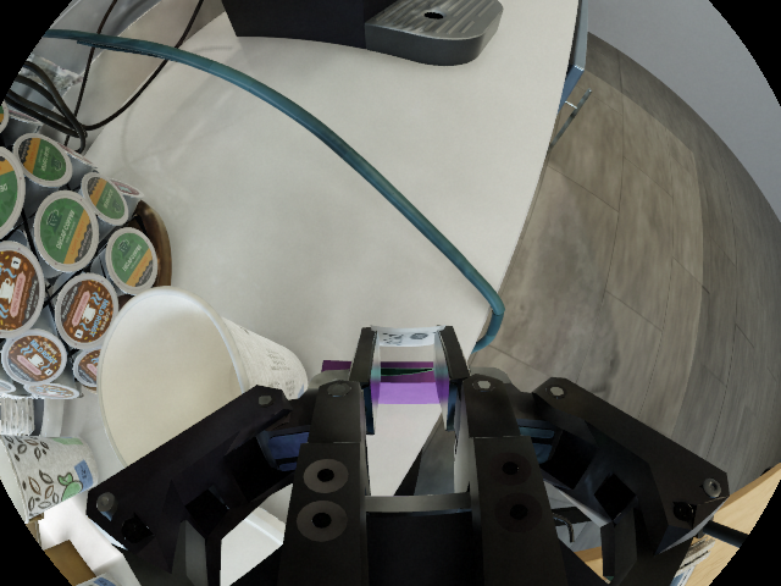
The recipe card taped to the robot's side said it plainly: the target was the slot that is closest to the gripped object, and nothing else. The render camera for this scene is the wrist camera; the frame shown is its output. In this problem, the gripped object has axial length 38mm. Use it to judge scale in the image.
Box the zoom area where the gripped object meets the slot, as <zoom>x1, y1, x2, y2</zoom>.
<zoom>320, 230, 490, 400</zoom>
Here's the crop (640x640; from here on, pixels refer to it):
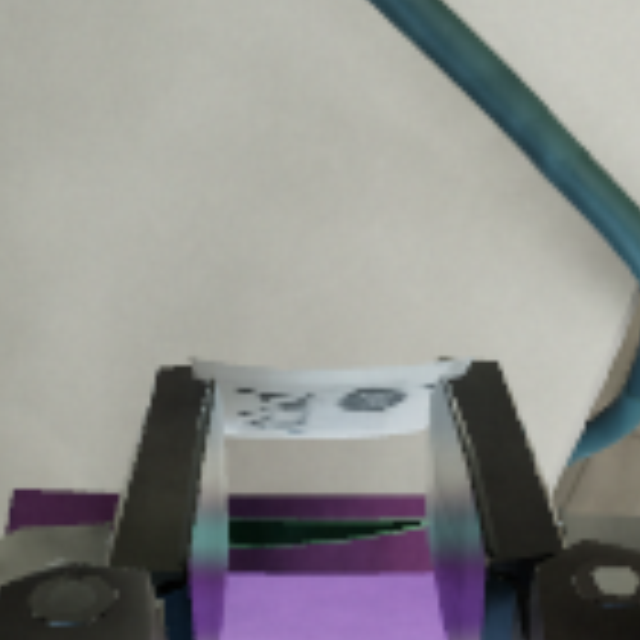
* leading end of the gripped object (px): (317, 435)
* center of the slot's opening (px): (309, 534)
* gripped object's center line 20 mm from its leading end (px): (324, 403)
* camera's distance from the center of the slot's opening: 13.8 cm
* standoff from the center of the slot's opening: 4 mm
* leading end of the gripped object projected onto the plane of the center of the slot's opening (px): (317, 453)
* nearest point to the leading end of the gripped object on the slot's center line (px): (309, 517)
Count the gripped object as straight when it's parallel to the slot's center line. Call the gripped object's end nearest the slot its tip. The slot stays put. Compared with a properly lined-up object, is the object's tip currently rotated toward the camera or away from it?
The tip is rotated 24° away from the camera.
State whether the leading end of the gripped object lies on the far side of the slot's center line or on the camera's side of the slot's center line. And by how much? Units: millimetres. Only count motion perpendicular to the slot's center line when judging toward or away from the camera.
12 mm to the far side
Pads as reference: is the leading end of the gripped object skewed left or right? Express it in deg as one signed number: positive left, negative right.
1
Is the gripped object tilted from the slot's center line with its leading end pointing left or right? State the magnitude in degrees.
2° left
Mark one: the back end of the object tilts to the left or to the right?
right
